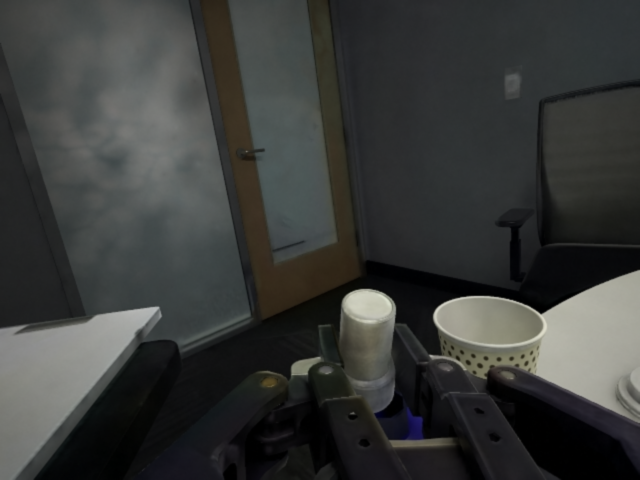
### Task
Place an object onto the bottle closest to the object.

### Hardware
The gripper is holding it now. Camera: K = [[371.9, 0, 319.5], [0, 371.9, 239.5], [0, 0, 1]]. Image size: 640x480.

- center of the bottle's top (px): (381, 402)
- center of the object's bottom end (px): (361, 386)
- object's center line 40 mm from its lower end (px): (367, 317)
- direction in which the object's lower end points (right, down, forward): [-0.01, 0.88, 0.47]
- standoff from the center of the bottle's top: 7.3 mm
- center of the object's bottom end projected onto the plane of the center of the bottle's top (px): (363, 400)
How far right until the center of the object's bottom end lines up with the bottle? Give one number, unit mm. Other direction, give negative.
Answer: +8.1
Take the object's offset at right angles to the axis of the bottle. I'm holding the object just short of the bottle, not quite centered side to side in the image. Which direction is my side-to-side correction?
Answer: Rightward.
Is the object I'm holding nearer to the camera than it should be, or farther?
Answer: It's farther than it should be.
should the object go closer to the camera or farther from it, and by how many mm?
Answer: closer to the camera, 2.4 mm
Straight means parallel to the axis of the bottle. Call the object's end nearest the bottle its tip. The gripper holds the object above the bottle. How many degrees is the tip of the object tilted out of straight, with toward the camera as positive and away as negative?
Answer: -14°
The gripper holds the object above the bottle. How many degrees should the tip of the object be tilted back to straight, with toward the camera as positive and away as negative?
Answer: +14°
